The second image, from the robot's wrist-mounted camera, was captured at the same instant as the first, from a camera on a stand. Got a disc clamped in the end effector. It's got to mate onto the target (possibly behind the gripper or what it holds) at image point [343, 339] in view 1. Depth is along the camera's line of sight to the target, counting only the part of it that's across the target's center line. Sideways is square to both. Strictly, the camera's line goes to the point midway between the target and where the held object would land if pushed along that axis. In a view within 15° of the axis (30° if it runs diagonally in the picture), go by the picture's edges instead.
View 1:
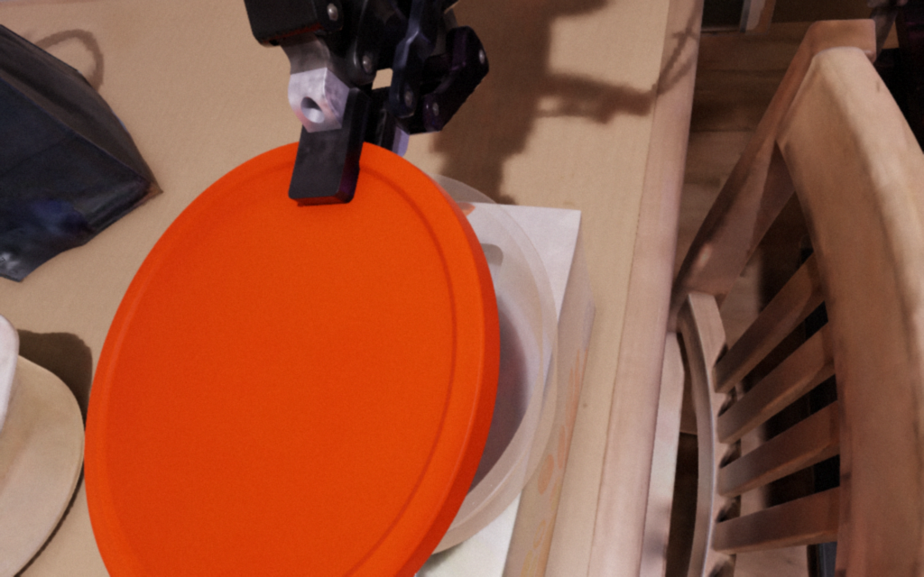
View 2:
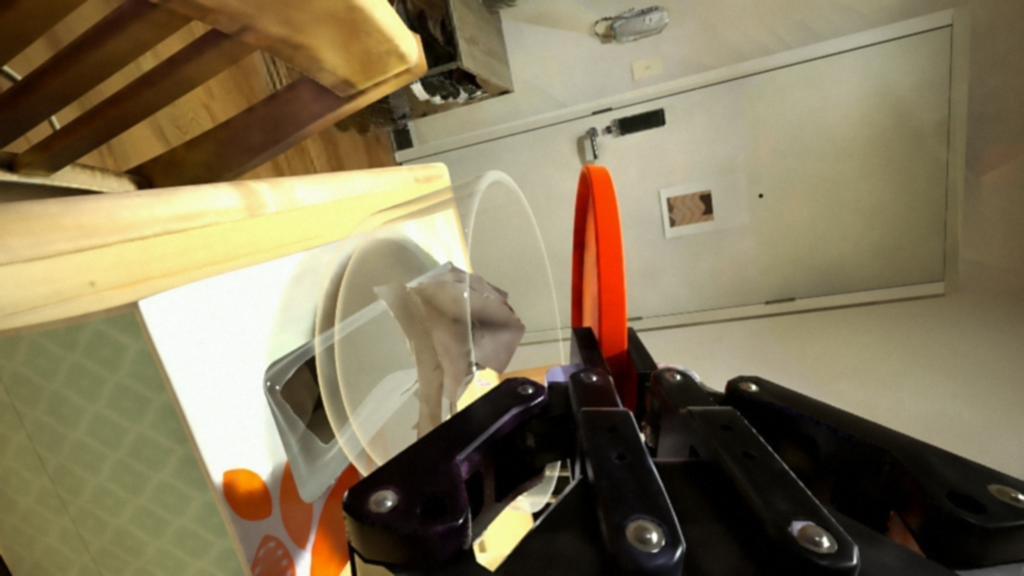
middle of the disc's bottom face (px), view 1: x=273, y=371
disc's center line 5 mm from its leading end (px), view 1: x=262, y=367
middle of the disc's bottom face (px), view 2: x=580, y=328
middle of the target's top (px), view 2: x=530, y=332
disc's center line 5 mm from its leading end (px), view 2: x=590, y=328
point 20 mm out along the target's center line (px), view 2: x=572, y=327
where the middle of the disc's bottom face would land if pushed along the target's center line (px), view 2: x=541, y=332
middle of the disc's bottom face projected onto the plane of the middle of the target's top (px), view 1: x=303, y=390
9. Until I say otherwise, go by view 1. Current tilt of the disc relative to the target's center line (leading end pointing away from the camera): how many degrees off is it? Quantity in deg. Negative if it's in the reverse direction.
-7
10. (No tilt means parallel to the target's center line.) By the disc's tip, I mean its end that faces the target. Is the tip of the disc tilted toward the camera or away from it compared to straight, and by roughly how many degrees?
Toward the camera, 7°
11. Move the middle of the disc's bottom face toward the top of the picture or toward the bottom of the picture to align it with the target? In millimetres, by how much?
up, 22.2 mm
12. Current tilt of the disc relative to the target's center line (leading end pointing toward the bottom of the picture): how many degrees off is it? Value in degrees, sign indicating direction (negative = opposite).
-13
